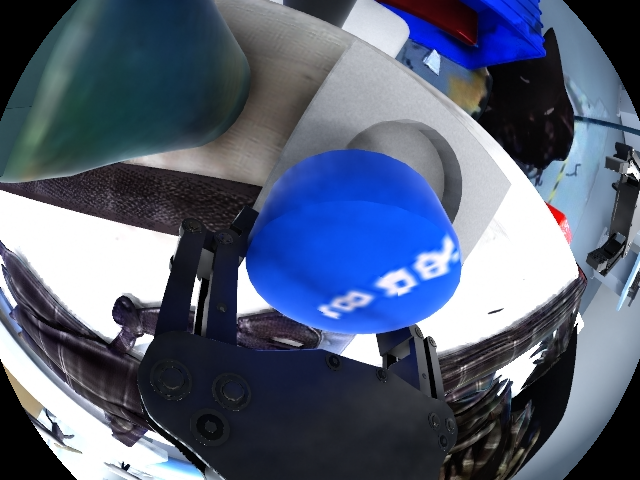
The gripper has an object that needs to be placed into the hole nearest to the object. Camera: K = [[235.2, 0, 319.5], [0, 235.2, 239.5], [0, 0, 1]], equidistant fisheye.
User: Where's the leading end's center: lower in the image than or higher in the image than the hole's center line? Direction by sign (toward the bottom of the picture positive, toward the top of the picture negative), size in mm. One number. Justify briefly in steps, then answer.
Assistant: Leading end at [352, 234], hole at [403, 196]
Gap along the axis ≈ 20.9 mm
Pushed straight in, it lands at [341, 218]
Its miss has a component of 21.3 px toward the bottom of the picture
Scale that way ≈ 1.95 px/mm
Offset = 21.3 / 1.95 = 10.9 mm
Answer: 10.9

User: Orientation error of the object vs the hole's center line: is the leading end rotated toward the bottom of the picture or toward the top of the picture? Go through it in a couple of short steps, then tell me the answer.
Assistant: Leading end at [352, 234]
30 mm back along its center line: [348, 298]
If it were straight, that would be at [377, 274]
The difference has a component of 27.2 px toward the bottom of the picture
At about 2.66 px/mm, that's 27.2 / 2.66 = 10.2 mm
Its tail end leans asin(10.2 / 30) = 20° that way, so its leading end points toward the top of the picture
Answer: Up

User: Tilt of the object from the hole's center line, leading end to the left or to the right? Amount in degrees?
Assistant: 14 degrees right

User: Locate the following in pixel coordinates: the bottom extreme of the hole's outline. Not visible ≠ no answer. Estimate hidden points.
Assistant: [394, 263]

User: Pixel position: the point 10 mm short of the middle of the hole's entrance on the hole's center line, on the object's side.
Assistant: [413, 201]

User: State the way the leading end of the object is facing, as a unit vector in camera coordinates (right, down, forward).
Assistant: [0.13, -0.69, 0.71]
